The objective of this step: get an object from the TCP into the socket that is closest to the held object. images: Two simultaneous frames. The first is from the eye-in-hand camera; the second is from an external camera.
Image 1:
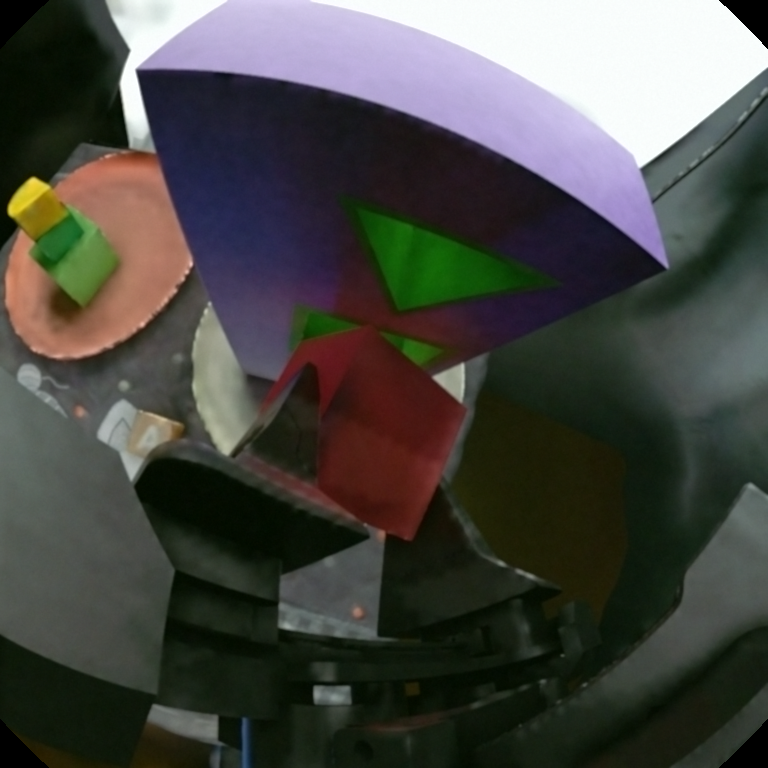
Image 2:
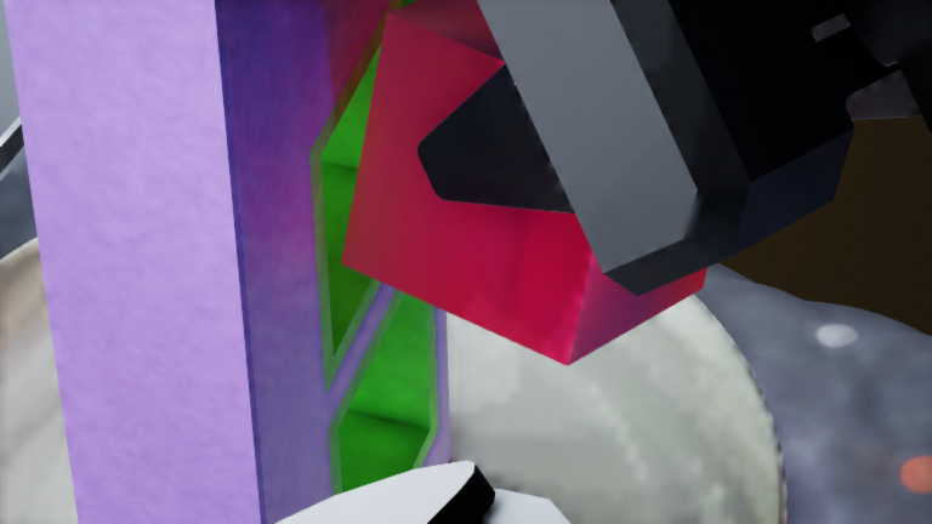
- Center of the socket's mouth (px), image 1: [361, 350]
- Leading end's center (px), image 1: [379, 372]
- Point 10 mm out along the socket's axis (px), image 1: [357, 373]
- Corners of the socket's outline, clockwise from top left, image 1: [307, 312], [444, 350], [398, 376], [298, 351]
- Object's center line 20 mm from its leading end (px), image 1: [355, 420]
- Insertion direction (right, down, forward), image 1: [0.18, -0.96, 0.22]
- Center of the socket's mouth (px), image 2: [373, 170]
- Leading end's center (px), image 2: [436, 107]
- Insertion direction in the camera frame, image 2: [-0.95, -0.21, 0.24]
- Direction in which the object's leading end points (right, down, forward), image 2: [-0.82, -0.37, 0.43]
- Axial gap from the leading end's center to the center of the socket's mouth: 11.0 mm
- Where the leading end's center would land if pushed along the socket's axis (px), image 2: [380, 95]
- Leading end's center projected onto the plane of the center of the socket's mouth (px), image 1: [384, 344]
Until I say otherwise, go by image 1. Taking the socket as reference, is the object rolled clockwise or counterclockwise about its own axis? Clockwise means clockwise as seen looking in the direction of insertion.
Clockwise
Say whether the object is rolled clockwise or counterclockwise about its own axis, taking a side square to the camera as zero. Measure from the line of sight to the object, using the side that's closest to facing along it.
Clockwise
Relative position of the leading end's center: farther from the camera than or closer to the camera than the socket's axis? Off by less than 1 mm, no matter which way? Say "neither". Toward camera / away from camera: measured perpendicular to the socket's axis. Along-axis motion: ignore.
Closer
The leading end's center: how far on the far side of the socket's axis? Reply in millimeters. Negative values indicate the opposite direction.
-12.6
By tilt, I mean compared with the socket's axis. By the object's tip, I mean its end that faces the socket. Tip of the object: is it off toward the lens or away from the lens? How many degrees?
Away from the lens, 4°
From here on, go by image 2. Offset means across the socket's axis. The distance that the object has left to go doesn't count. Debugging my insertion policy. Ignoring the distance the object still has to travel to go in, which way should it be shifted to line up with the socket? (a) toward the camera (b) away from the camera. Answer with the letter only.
b
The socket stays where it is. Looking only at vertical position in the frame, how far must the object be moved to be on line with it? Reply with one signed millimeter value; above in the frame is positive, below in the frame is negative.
-13.9 mm
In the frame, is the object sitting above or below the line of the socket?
Above
